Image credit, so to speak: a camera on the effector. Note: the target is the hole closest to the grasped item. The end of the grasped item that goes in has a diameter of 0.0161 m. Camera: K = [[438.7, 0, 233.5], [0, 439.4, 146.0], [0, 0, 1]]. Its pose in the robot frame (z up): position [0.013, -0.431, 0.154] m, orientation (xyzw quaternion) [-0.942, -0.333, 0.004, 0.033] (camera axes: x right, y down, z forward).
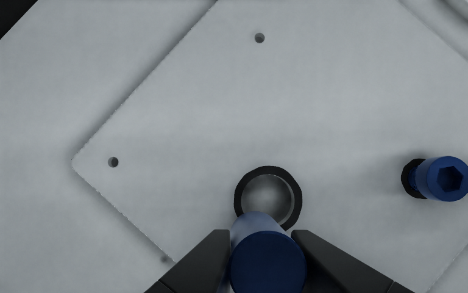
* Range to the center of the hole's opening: 14.0 cm
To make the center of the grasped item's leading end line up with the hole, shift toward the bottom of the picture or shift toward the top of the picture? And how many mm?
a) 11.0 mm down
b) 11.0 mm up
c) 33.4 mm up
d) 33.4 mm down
b
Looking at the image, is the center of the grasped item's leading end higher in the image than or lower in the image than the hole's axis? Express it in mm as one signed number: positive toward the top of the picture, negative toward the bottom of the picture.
-11.0
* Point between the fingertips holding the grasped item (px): [254, 249]
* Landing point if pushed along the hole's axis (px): [254, 236]
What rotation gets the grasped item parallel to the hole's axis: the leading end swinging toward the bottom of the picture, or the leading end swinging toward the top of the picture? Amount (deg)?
0 degrees
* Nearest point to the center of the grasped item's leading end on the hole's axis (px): [268, 201]
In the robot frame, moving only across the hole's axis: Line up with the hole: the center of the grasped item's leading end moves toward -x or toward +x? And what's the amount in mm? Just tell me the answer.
-x, 3.6 mm
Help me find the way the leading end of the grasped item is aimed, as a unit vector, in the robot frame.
[0.01, 0.00, -1.00]
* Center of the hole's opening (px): [268, 201]
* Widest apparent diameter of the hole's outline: 55 px
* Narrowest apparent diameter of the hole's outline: 54 px
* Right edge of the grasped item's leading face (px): [280, 236]
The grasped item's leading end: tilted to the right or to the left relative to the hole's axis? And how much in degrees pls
Right, 1 degree
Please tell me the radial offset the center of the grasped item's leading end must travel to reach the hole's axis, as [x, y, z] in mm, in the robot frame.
[-3.6, 11.2, 0.0]
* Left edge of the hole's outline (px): [240, 201]
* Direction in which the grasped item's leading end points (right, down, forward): [0.00, 0.07, 1.00]
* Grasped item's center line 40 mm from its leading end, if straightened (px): [266, 261]
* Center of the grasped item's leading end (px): [254, 236]
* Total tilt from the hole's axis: 1 degree
